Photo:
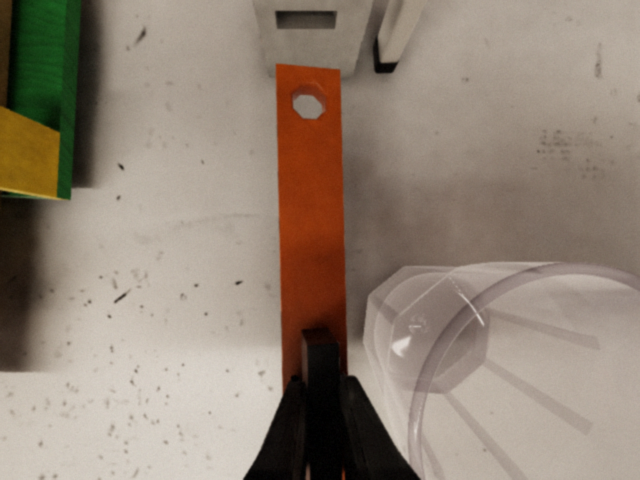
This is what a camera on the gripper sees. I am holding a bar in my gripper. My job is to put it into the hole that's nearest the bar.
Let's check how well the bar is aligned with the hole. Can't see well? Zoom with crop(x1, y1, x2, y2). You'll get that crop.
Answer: crop(110, 0, 480, 370)
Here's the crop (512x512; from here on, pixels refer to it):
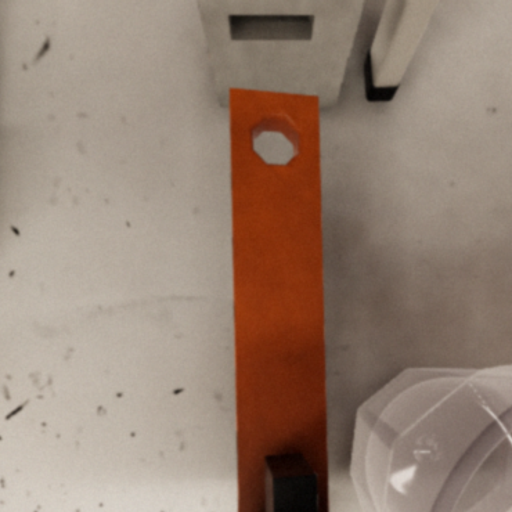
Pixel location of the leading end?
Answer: [273, 100]
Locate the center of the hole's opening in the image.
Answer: [271, 28]
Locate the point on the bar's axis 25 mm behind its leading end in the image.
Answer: [275, 190]
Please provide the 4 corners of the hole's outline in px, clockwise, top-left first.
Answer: [227, 14], [314, 15], [311, 40], [231, 40]
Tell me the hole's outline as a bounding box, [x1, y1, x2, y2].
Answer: [227, 14, 314, 40]
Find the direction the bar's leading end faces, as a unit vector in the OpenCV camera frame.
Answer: [-0.02, -1.00, 0.01]
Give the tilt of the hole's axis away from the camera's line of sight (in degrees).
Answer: 50
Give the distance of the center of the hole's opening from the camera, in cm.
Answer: 14.6 cm
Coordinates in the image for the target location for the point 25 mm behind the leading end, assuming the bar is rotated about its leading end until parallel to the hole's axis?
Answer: [276, 190]
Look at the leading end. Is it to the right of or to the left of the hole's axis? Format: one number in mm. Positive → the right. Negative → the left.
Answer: -0.3
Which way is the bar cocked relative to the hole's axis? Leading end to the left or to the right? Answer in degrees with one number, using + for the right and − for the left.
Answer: 1
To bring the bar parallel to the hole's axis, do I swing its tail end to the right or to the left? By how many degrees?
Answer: 1° right
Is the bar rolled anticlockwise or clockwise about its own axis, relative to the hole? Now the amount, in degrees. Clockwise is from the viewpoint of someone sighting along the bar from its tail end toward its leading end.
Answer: 7° clockwise
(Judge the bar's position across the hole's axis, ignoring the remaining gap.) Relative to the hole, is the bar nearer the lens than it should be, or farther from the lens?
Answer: Nearer
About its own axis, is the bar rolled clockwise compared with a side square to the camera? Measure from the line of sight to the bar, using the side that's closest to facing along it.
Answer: yes
